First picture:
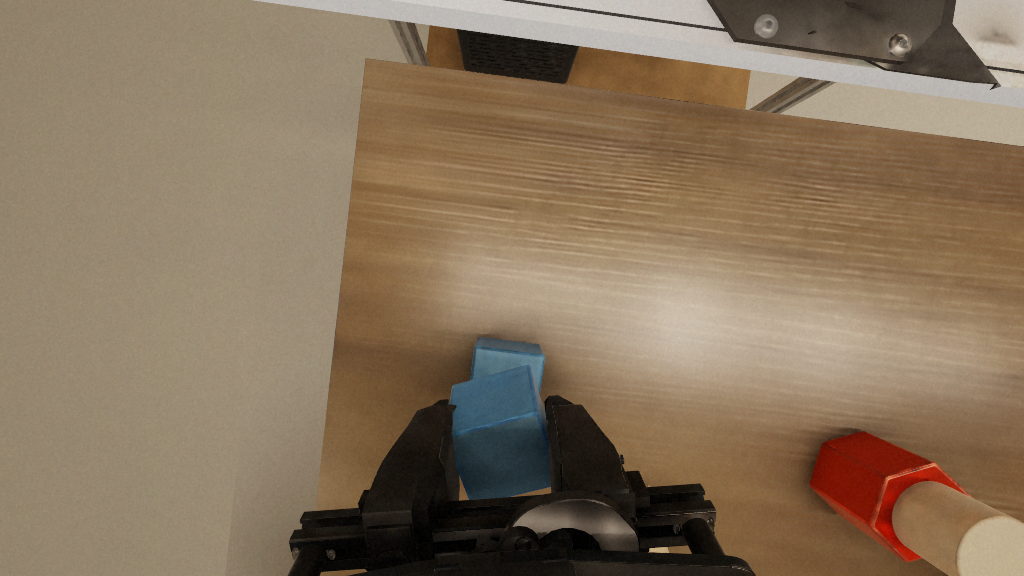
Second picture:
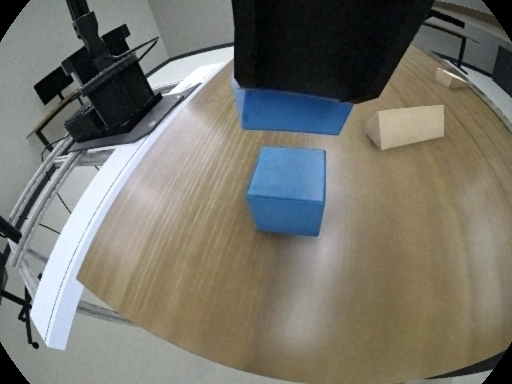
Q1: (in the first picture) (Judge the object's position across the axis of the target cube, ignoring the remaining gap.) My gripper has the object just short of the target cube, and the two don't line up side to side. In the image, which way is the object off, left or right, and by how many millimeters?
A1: Left, 2 mm
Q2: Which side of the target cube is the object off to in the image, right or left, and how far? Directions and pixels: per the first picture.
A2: Left, 2 mm
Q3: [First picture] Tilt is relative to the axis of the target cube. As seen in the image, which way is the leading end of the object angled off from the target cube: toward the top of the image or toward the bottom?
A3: top
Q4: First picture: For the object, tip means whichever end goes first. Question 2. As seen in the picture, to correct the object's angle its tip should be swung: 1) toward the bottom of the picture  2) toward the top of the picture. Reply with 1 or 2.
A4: 1
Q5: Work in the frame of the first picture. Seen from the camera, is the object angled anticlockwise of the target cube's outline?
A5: Yes
